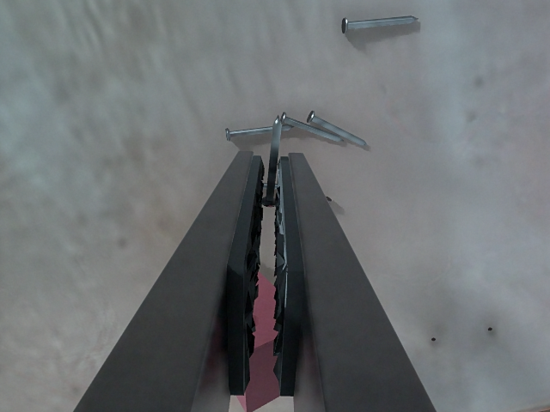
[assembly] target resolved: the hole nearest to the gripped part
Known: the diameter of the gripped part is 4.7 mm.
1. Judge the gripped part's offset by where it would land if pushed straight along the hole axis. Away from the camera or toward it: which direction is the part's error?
Away from the camera.
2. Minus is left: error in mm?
6.5 mm
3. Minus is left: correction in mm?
-6.5 mm
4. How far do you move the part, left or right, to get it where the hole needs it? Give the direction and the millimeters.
6.5 mm left
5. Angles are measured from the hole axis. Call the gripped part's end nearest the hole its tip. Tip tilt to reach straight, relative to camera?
11° toward the camera.
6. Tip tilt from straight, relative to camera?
11° away from the camera.
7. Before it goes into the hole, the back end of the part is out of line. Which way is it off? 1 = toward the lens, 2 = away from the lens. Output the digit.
1
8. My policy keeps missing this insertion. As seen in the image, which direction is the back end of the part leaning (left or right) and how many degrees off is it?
Right, 6 degrees
